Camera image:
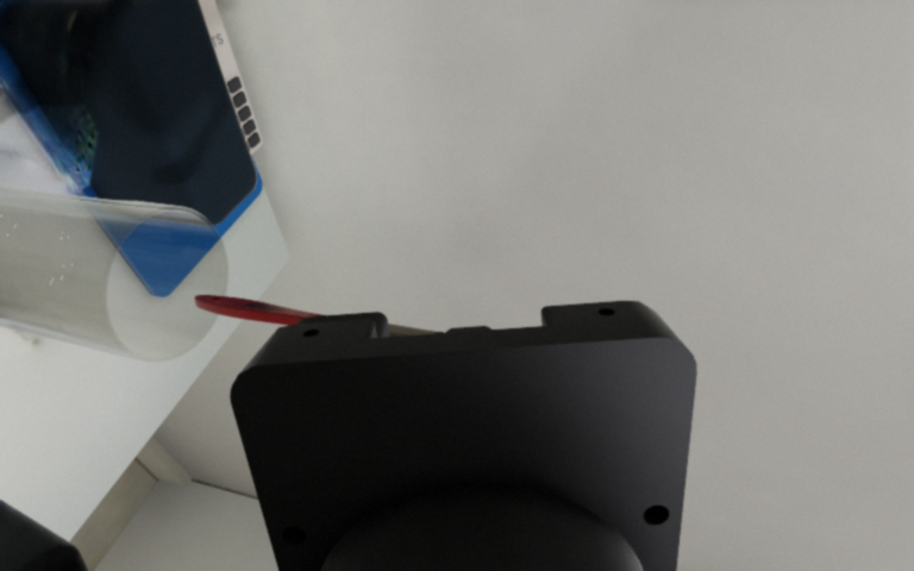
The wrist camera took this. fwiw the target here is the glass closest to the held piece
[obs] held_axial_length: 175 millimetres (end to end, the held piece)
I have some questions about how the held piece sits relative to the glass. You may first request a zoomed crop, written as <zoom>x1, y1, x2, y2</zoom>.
<zoom>0, 140, 400, 540</zoom>
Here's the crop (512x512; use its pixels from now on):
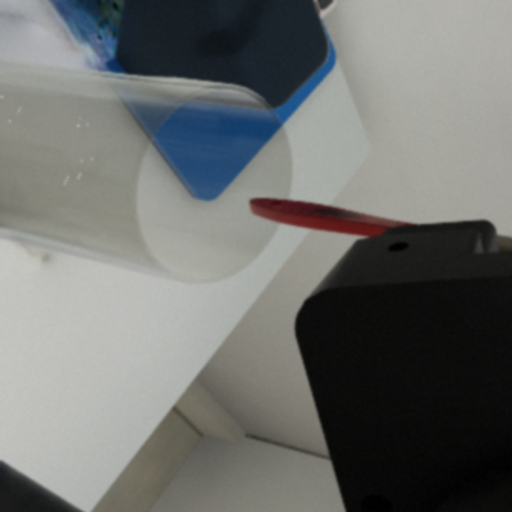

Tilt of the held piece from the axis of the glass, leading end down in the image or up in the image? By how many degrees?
0 deg

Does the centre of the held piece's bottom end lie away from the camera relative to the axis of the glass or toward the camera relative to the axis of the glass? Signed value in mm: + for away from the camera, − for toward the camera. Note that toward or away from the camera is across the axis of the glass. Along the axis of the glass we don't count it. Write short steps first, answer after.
Leading end at (251, 204), glass at (224, 185)
Gap along the axis ≈ 27.7 mm
Pushed straight in, it lands at (191, 193)
Its miss has a component of 30.0 px toward the camera
Scale that way ≈ 1.96 px/mm
Offset = 30.0 / 1.96 = 15.3 mm
=> -15.3

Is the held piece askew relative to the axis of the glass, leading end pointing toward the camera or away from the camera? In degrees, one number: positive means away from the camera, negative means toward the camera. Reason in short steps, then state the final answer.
Leading end at (251, 204)
50 mm back along its center line: (345, 221)
If it were straight, that would be at (368, 226)
The difference has a component of 19.5 px toward the camera
At about 1.57 px/mm, that's 19.5 / 1.57 = 12.4 mm
Its rear end leans asin(12.4 / 50) = 14° that way, so its leading end points away from the camera
=> +14
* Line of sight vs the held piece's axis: 36 deg
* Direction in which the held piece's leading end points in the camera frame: [-0.88, -0.10, 0.46]
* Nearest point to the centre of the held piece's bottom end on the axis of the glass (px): (282, 195)
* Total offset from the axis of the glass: 16.4 mm
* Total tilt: 14 deg
